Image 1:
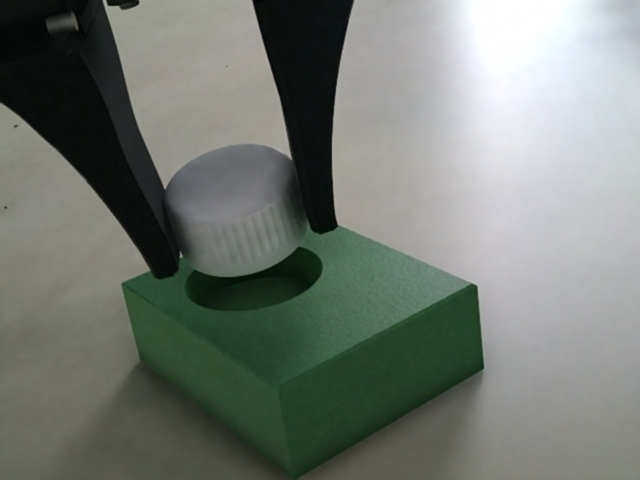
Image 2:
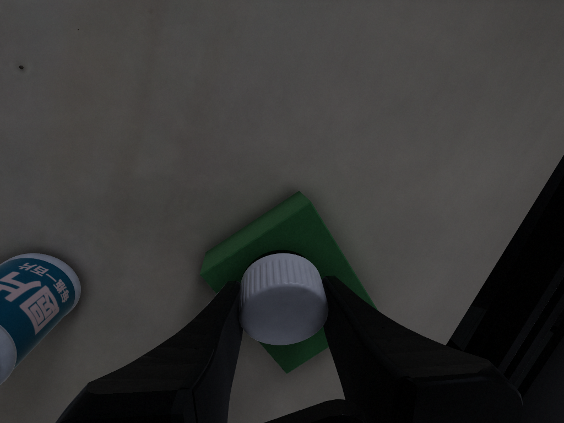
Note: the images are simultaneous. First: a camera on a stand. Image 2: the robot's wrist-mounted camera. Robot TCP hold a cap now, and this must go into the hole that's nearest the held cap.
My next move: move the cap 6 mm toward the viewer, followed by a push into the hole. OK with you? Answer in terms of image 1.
No. Swing the cap's rear end 5.1° to the right and 12.5° away from the viewer, pivoting on its leading end. Then make that move, and guide it straight in.
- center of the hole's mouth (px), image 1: [253, 275]
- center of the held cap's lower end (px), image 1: [244, 233]
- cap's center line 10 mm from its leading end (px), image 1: [235, 204]
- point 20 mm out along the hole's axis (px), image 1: [241, 208]
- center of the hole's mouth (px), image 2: [279, 285]
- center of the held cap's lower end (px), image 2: [280, 284]
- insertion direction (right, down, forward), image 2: [-0.16, -0.28, 0.95]
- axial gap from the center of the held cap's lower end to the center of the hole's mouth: 10 mm
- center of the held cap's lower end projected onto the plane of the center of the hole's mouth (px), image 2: [277, 273]
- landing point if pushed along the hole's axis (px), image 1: [250, 265]
